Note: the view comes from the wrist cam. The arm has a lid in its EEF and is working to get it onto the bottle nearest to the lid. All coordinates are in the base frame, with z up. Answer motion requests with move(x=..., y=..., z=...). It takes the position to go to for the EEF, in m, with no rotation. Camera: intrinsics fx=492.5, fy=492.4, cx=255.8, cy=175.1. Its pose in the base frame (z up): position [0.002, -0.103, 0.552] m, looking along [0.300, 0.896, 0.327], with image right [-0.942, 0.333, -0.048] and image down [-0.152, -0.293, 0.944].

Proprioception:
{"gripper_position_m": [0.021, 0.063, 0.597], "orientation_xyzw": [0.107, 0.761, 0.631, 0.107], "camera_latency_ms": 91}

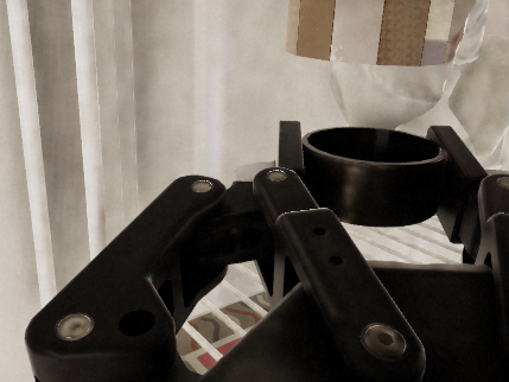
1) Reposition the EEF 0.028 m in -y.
move(x=0.021, y=0.035, z=0.597)
